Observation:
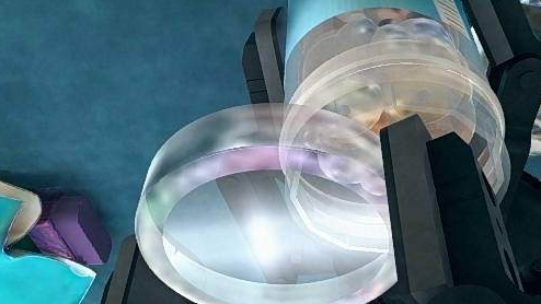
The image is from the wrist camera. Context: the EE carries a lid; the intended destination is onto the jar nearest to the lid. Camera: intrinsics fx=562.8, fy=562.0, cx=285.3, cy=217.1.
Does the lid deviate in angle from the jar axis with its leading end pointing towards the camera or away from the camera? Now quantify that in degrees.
0°

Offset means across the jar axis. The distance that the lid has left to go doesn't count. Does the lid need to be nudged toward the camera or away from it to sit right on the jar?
Away from it
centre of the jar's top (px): (397, 188)
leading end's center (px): (278, 209)
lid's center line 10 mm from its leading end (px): (276, 247)
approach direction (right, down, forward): [0.03, -0.76, 0.65]
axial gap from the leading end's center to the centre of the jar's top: 12.9 mm
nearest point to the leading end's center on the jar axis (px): (403, 231)
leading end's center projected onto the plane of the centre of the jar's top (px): (280, 167)
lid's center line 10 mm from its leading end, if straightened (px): (276, 247)
